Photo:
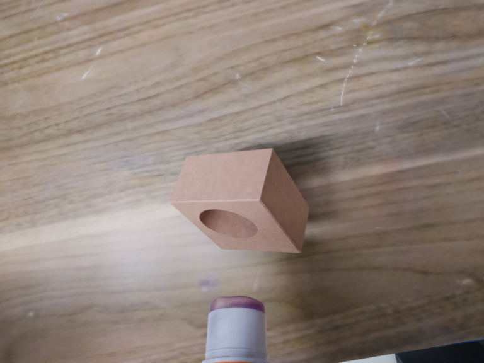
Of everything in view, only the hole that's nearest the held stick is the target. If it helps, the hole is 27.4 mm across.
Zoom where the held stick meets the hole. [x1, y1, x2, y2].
[130, 103, 390, 363]
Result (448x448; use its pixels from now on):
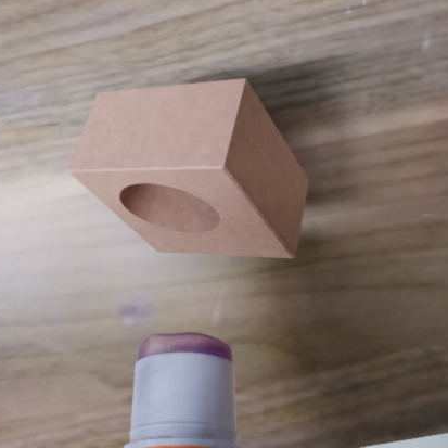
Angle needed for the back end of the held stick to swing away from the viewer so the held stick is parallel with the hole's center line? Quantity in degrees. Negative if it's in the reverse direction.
5.2
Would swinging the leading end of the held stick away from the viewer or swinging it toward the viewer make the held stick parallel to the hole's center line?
toward
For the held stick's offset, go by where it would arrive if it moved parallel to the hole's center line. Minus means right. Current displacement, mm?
-12.6 mm
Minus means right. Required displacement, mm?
12.6 mm
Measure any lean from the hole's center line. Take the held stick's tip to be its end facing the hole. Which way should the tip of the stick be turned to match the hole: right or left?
Right
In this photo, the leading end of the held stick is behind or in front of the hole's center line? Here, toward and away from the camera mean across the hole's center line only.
behind
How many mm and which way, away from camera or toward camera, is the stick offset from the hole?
6.7 mm away from the camera.
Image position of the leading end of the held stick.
(184, 343)
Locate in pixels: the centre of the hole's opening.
(169, 209)
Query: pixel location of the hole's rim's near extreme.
(173, 187)
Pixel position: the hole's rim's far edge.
(165, 228)
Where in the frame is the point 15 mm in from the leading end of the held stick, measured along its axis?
(183, 406)
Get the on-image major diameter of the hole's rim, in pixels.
104 px
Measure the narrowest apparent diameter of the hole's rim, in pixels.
41 px
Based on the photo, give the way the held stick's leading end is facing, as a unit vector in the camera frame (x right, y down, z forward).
[0.01, -0.82, 0.57]
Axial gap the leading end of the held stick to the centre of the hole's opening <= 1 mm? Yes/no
no
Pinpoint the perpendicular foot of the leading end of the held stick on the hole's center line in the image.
(136, 323)
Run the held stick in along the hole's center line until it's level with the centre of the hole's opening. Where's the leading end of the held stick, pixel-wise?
(212, 231)
